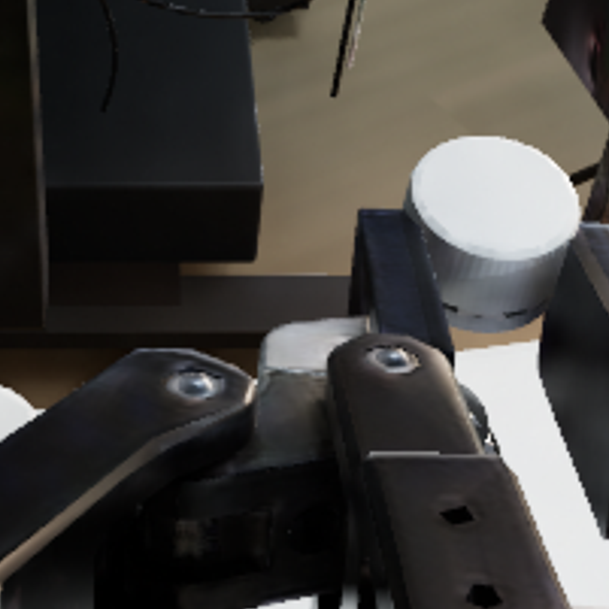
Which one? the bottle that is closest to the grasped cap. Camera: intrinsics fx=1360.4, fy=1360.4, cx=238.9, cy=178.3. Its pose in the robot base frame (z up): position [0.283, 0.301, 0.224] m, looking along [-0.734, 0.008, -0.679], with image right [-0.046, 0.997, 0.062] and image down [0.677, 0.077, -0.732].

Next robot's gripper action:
Tilt the grasped cap's top 4° to the far side, pivoting on its leading end. Move the grasped cap 2.4 mm to the near side. Then slide it straight on.

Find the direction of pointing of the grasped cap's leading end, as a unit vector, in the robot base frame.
[-0.07, 0.00, -1.00]

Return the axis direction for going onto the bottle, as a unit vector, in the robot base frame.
[0.00, 0.00, -1.00]
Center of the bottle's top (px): [432, 417]
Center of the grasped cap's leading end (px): [474, 266]
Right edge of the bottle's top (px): [489, 433]
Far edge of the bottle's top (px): [443, 374]
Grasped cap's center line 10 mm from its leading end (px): [489, 215]
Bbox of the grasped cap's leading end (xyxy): [391, 205, 558, 333]
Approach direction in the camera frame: [-0.06, 0.73, 0.68]
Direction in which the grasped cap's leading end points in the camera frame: [-0.05, 0.68, 0.73]
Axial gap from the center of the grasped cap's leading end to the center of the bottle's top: 28.7 mm
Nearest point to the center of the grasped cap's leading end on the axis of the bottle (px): [468, 278]
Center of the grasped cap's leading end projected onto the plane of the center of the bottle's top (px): [438, 405]
